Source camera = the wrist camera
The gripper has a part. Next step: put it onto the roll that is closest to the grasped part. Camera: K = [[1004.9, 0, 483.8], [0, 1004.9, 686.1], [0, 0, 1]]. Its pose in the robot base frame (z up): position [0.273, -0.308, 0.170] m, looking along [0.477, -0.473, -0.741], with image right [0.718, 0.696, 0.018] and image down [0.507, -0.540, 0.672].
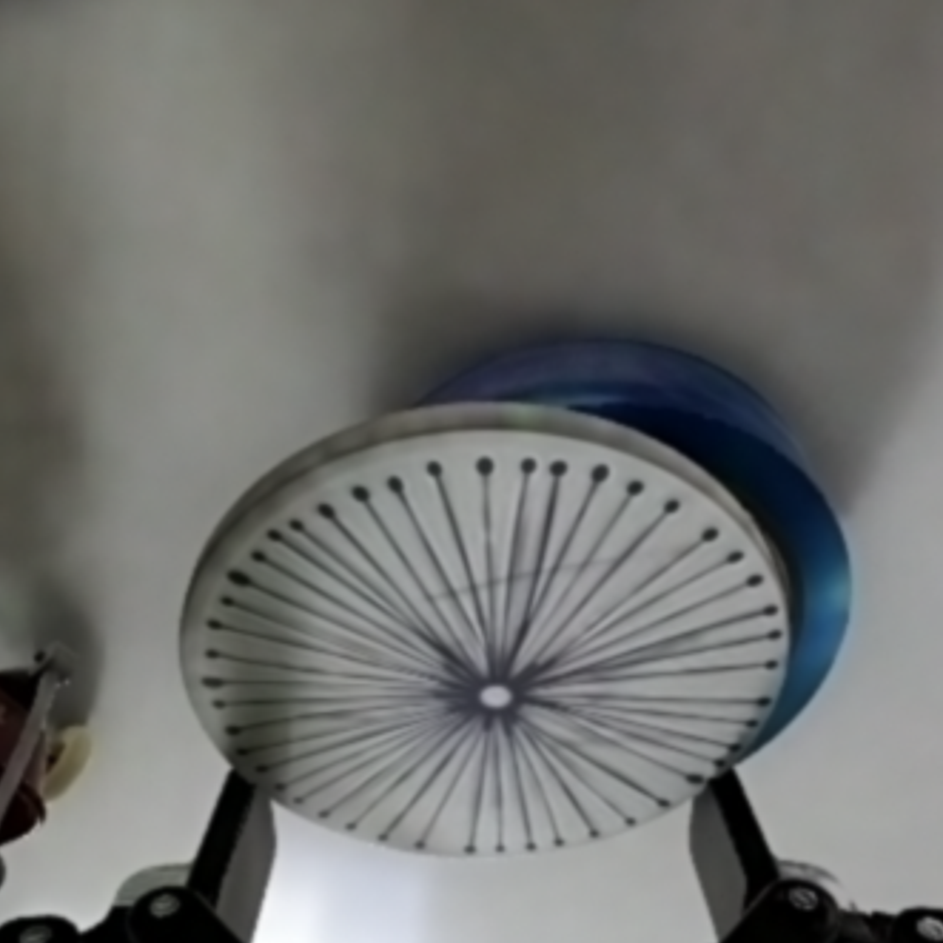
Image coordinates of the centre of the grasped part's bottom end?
[484, 658]
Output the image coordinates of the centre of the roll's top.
[587, 641]
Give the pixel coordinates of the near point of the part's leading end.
[447, 398]
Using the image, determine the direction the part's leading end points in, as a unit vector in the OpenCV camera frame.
[-0.02, -0.72, 0.69]
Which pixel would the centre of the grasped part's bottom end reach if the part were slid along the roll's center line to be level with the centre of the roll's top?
[483, 622]
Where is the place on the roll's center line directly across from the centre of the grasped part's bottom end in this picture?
[593, 678]
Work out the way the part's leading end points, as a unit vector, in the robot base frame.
[-0.05, 0.05, -1.00]
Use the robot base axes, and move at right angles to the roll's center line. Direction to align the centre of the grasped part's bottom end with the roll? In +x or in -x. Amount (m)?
+x, 0.0174 m
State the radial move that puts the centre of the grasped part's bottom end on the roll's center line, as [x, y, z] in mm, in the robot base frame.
[17.4, 10.0, 0.0]
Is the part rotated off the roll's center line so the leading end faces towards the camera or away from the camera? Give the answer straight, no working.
Towards
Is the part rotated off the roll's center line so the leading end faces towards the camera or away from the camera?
Towards
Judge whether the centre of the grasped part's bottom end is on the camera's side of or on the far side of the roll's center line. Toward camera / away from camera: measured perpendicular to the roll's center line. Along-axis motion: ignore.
Camera's side
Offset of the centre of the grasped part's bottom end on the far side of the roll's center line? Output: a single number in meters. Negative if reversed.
-0.0069
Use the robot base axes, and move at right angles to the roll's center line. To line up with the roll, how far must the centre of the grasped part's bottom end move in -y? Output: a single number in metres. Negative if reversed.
-0.0100
